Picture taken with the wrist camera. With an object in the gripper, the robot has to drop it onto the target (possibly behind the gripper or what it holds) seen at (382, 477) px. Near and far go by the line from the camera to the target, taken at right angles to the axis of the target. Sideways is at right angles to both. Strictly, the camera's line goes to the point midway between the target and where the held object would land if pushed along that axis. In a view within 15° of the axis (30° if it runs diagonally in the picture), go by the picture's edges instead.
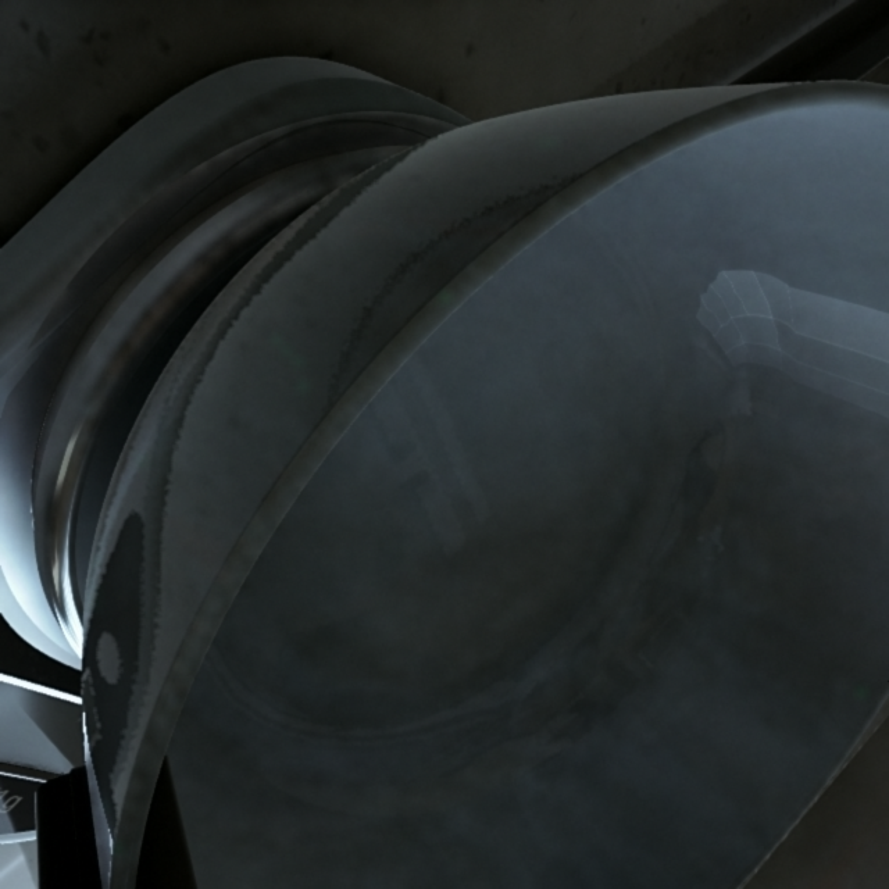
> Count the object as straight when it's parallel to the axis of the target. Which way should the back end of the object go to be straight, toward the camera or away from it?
Away from the camera, by 10.2°.

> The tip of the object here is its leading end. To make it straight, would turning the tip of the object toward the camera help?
Yes

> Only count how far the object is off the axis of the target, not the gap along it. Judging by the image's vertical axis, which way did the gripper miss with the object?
Up

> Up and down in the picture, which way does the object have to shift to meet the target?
Down

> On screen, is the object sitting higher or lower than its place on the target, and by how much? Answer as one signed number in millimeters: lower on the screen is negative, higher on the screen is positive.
+8 mm

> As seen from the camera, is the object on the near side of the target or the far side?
far
